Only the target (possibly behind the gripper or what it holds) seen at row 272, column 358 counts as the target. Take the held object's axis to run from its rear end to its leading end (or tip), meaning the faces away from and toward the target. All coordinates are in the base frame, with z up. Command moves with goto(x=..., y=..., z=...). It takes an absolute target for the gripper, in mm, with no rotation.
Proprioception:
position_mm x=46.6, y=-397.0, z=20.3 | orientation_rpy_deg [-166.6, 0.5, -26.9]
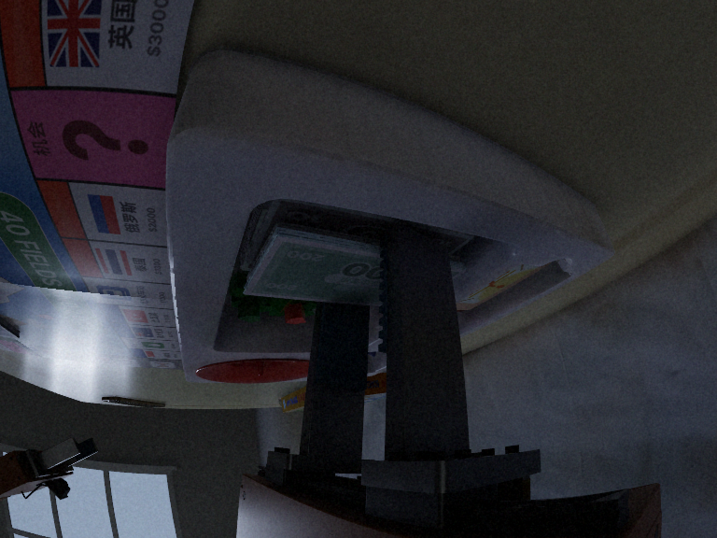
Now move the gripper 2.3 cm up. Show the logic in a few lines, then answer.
Now at x=46.6, y=-397.0, z=20.3
Move by x=0.0, y=0.0, z=23.0
x: 46.6 + 0.0 = 46.6
y: -397.0 + 0.0 = -397.0
z: 20.3 + 23.0 = 43.3
Answer: goto(x=46.6, y=-397.0, z=43.3)
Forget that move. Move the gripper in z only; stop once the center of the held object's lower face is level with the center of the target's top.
goto(x=46.6, y=-397.0, z=17.4)
